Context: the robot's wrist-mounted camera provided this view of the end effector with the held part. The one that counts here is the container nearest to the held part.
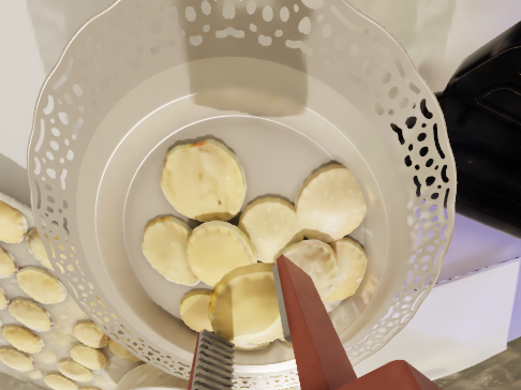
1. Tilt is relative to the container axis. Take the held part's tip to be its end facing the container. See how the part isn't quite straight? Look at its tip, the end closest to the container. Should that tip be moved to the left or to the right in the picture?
Right

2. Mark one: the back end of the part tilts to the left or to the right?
right

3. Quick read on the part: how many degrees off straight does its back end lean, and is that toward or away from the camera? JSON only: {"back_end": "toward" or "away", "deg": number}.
{"back_end": "away", "deg": 4.8}

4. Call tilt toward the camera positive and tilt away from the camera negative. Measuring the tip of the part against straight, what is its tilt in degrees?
+4.8°

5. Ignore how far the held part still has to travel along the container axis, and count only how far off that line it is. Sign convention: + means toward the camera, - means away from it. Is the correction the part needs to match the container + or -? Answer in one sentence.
The correction is -.

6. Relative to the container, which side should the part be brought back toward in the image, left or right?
Left

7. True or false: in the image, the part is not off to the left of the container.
True

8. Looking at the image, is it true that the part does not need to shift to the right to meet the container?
Yes
